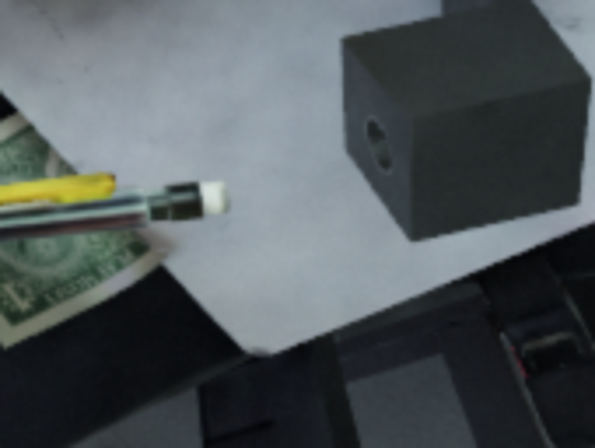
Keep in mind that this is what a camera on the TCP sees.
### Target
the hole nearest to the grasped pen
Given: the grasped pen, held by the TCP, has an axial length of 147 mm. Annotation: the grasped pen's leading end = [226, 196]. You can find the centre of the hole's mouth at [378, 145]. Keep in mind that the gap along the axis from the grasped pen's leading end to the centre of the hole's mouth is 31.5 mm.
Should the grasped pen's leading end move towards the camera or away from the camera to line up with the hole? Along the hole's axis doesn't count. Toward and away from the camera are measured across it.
towards

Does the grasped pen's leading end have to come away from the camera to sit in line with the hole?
no

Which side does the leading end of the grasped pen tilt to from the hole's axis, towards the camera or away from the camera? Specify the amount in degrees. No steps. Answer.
2 degrees towards
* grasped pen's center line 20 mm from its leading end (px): [127, 207]

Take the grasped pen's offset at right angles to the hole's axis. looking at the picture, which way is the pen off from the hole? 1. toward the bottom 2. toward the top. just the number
1

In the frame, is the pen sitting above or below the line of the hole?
Below

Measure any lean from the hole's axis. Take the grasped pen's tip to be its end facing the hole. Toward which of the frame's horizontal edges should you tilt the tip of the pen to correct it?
Toward the top edge

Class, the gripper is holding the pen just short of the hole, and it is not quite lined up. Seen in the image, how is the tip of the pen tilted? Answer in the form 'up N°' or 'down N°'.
down 6°
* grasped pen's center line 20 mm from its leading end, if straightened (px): [130, 218]
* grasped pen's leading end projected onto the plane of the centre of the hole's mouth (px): [378, 163]
